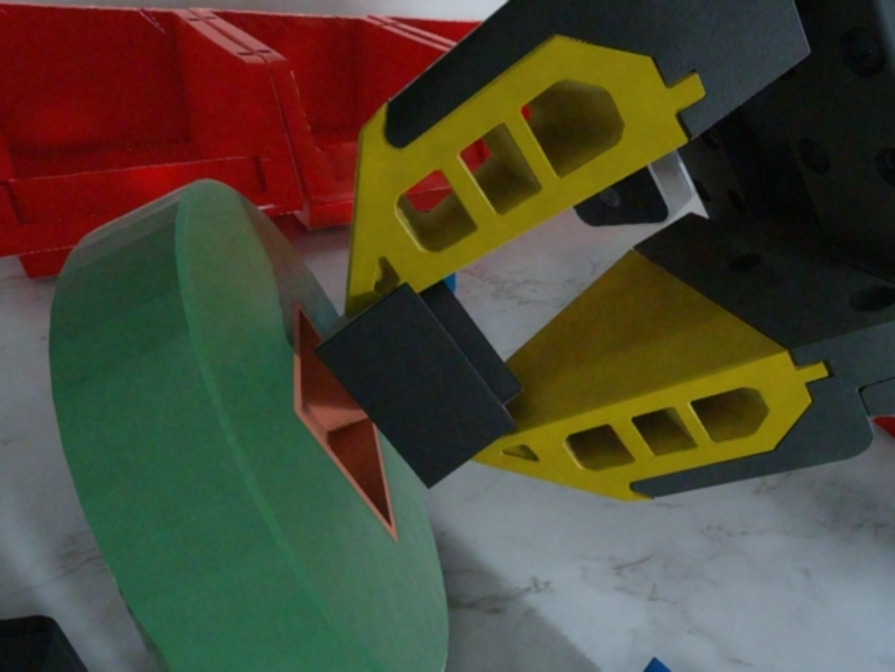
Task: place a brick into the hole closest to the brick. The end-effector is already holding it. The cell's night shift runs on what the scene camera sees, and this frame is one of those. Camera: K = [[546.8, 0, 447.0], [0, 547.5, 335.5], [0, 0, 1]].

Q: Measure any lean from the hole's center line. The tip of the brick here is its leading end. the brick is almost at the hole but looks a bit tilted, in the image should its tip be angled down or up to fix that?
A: its tip should be angled up.
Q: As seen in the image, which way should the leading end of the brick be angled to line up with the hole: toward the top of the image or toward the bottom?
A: top
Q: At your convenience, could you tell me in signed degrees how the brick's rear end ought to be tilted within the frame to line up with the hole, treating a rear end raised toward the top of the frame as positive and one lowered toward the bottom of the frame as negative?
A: -11.3°
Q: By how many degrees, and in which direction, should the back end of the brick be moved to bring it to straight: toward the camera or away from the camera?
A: 2.0°, away from the camera
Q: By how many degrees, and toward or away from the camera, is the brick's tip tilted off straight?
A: 2.0 degrees, away from the camera.
